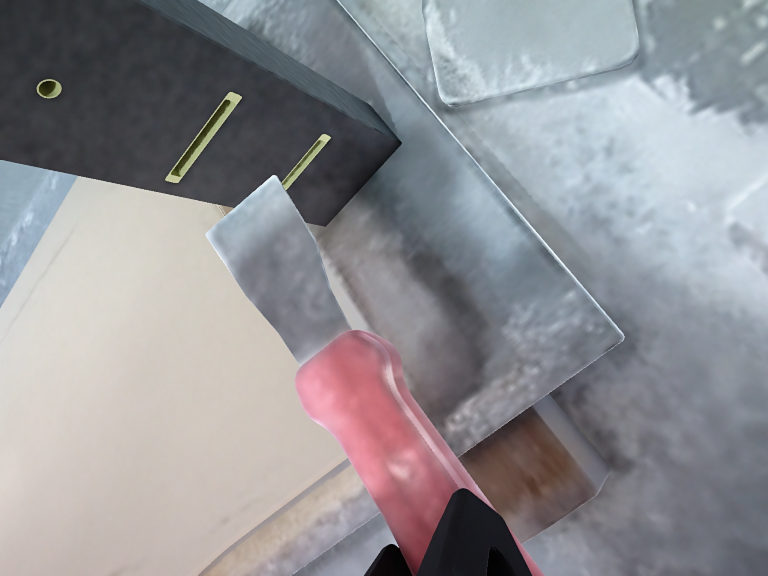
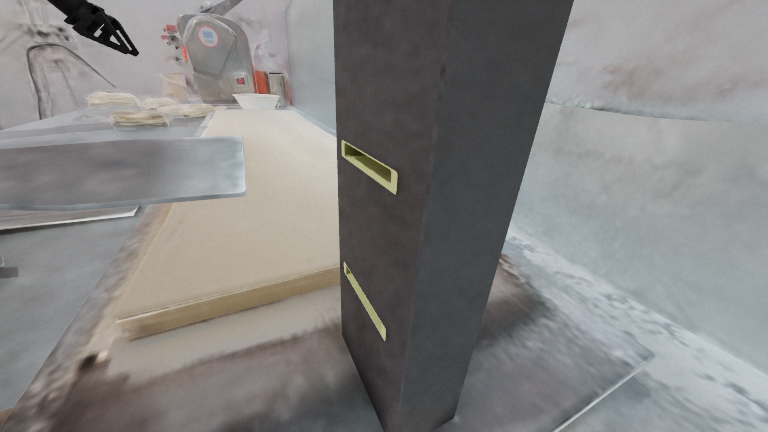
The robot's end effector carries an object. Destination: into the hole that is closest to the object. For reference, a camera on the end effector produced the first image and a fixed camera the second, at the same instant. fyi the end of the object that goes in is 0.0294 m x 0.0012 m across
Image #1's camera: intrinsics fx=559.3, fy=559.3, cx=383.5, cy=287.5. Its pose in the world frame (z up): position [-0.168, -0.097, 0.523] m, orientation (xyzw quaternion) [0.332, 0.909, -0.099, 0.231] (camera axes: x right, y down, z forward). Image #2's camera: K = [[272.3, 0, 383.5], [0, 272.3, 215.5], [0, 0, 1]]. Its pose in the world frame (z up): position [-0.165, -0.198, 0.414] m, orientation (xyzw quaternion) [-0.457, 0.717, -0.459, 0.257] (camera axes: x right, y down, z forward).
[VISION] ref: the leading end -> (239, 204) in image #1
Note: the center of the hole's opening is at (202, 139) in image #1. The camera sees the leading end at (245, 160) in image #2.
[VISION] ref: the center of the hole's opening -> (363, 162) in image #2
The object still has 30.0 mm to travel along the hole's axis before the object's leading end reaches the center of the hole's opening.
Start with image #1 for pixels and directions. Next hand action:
Roll the object 11.3° counterclockwise, as seen from its back end. Move the object 2 mm right and 2 mm farther from the camera. Then guide it straight in.
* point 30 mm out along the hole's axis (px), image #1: (245, 204)
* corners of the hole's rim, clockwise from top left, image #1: (225, 98), (236, 103), (181, 177), (169, 174)
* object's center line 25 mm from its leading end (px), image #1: (278, 266)
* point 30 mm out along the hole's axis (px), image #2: (247, 171)
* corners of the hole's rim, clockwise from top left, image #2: (344, 142), (391, 170), (390, 189), (344, 156)
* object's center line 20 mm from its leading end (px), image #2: (137, 167)
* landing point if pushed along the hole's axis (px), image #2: (363, 152)
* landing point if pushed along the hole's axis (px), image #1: (195, 138)
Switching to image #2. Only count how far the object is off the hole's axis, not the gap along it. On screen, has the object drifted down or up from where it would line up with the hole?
Up
